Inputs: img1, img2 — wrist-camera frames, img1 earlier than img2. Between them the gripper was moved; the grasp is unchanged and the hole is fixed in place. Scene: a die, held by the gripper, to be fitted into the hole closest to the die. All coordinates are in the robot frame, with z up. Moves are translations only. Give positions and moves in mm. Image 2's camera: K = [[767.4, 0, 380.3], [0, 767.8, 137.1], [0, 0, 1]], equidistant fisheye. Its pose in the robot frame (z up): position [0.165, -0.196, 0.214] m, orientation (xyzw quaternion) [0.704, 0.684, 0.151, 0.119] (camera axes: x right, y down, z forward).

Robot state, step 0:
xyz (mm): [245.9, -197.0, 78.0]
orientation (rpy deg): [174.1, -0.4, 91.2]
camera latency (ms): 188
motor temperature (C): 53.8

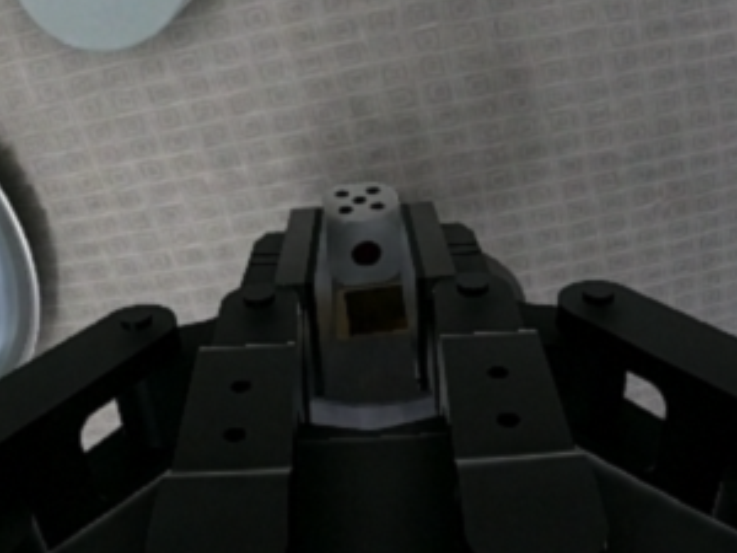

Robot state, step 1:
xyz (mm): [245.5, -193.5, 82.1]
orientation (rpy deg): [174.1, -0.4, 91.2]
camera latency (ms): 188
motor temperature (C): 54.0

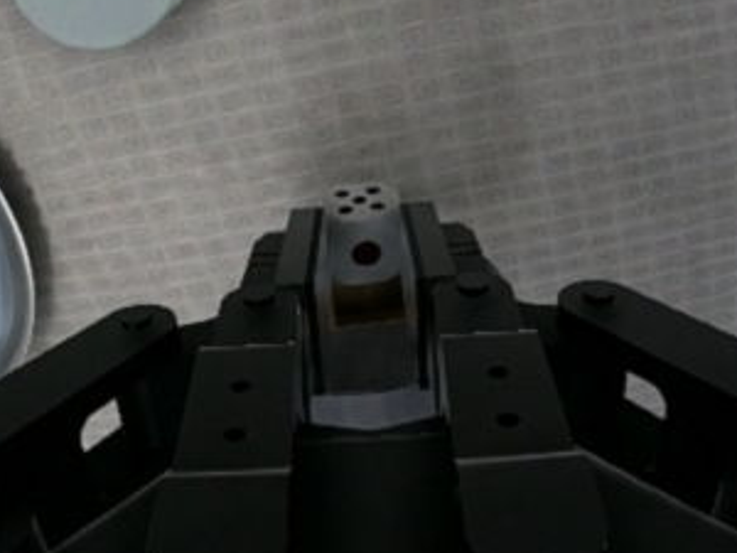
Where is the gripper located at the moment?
[245.5, -193.5, 82.1]
